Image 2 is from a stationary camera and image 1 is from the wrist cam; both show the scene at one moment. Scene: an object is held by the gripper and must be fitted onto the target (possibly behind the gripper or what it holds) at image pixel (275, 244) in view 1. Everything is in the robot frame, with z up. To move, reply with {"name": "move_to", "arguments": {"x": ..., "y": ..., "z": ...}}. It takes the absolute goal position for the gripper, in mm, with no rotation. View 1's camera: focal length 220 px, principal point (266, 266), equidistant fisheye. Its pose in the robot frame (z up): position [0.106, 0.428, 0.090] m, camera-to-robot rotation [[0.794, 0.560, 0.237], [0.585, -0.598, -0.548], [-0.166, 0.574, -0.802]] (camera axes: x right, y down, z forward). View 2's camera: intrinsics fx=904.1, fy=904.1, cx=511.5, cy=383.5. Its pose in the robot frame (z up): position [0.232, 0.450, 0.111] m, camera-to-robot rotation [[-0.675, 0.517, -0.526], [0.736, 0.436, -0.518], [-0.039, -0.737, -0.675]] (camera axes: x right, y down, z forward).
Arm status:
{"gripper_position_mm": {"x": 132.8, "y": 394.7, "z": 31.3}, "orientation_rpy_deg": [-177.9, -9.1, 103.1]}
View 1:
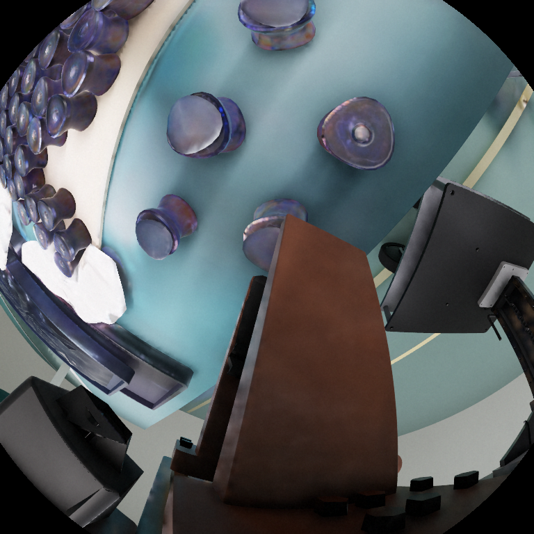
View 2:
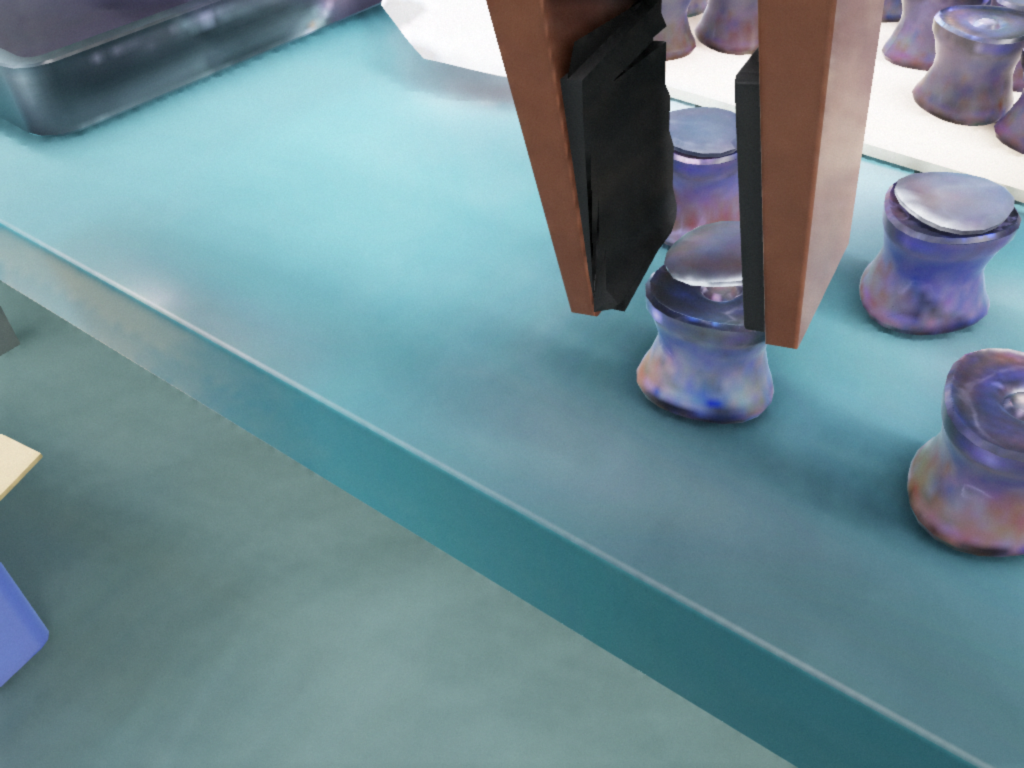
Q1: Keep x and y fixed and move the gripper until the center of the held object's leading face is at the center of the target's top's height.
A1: {"name": "move_to", "arguments": {"x": 132.8, "y": 394.7, "z": 25.9}}

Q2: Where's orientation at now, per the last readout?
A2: [-177.9, -9.1, 103.1]

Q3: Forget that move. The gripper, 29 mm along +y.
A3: {"name": "move_to", "arguments": {"x": 132.8, "y": 423.7, "z": 31.3}}
